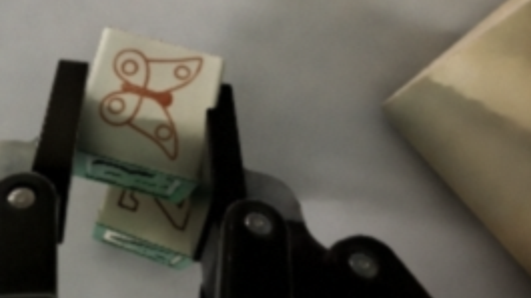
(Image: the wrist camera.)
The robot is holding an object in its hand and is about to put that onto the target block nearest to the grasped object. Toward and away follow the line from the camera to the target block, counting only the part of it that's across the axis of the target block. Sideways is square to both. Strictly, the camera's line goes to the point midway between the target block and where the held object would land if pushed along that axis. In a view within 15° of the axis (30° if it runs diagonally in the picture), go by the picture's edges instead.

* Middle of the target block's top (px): [165, 186]
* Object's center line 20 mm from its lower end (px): [147, 113]
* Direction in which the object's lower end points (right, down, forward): [-0.15, 0.39, 0.91]
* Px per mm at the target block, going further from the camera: 3.6

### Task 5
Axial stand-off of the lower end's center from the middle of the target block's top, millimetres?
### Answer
Can't tell exactly from nearly end-on: probably 0 to 15 mm. A look from the side would settle it.
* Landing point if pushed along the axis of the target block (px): [136, 140]

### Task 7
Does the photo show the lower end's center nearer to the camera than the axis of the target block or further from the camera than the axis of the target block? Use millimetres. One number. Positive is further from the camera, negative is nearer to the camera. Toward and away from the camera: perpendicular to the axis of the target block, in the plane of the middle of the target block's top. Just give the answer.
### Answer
7.8

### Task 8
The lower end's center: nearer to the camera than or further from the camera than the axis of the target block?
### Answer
Further

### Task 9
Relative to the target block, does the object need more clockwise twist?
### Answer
Yes.

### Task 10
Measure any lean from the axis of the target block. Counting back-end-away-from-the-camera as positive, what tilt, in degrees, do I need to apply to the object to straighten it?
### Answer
2 degrees

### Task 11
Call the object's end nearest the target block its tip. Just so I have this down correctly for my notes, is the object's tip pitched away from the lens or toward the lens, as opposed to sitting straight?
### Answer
Away

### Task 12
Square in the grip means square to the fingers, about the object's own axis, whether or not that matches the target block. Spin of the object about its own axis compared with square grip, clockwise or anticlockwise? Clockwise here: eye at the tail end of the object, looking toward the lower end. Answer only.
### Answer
Clockwise
